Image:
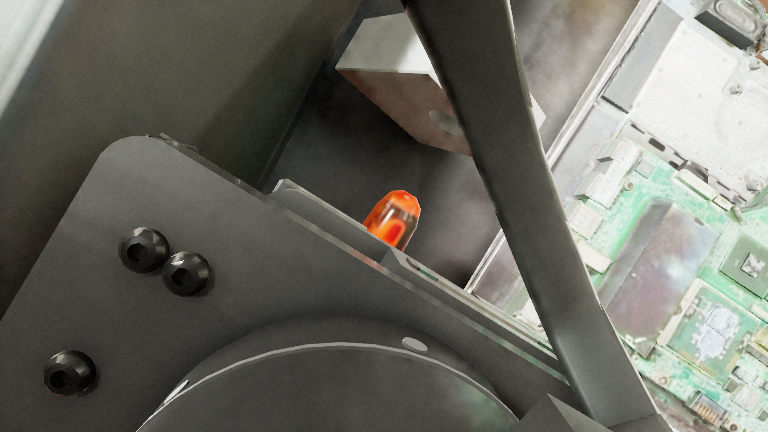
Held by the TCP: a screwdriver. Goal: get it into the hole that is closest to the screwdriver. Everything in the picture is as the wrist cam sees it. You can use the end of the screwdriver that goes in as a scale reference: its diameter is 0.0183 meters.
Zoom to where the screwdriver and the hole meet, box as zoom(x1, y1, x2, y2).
zoom(330, 40, 570, 280)
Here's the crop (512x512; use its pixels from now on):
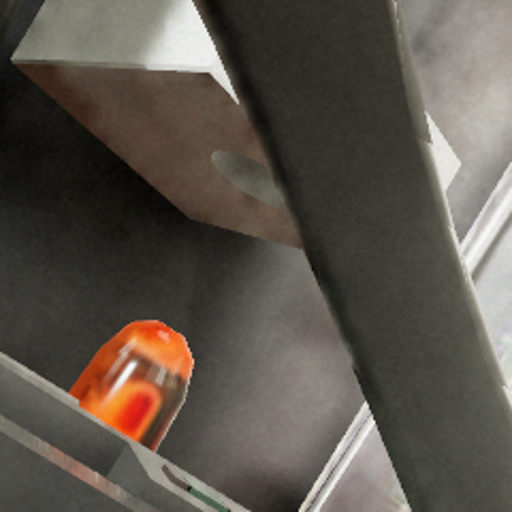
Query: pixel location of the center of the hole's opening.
(257, 181)
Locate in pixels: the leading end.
(170, 328)
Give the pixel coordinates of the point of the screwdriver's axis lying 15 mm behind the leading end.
(126, 399)
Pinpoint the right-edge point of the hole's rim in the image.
(303, 208)
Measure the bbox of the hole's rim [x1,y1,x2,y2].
[211, 150, 304, 211]
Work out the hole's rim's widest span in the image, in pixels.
106 px
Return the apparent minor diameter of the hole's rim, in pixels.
33 px
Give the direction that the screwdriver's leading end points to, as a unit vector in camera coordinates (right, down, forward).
[0.53, -0.84, -0.09]
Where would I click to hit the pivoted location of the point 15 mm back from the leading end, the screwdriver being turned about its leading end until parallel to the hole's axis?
(127, 401)
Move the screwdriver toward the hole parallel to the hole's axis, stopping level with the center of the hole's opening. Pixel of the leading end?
(266, 167)
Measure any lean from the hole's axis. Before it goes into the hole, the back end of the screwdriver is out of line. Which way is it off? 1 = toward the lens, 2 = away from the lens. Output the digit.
2
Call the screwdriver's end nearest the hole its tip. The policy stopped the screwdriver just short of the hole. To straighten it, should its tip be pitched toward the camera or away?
Its tip should be pitched away from the camera.
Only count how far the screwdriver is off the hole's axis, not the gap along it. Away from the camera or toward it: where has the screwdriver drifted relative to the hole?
Toward it
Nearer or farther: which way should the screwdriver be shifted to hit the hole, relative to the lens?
Farther
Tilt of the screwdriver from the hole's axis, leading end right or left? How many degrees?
right, 1 degree
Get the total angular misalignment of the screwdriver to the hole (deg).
6 degrees
